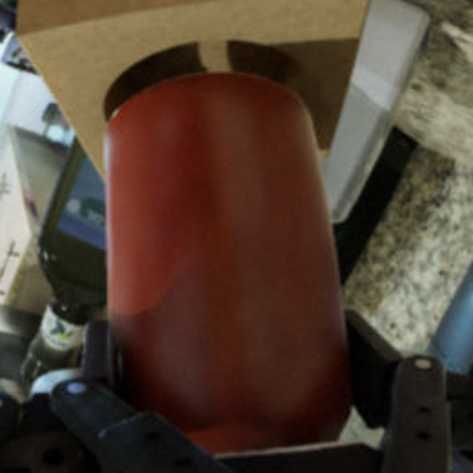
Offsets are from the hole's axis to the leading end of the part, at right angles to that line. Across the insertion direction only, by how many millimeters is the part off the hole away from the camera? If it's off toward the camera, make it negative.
+4.4 mm

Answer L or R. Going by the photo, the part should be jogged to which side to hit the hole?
R
